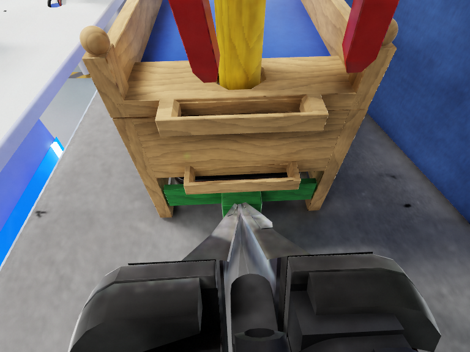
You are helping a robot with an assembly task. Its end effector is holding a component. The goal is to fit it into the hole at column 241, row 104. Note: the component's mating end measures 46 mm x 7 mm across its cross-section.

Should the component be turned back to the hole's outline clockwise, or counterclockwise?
counterclockwise
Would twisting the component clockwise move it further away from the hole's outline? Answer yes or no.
Yes
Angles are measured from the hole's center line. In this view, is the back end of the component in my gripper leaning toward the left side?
Yes
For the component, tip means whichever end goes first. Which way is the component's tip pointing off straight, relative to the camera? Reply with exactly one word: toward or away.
away
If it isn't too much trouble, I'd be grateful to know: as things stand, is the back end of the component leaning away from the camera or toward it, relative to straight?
Toward
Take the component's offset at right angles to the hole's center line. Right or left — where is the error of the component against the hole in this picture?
Right
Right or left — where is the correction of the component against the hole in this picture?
Left
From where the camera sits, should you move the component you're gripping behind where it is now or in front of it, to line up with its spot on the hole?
Behind
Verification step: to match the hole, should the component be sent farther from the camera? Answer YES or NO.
YES
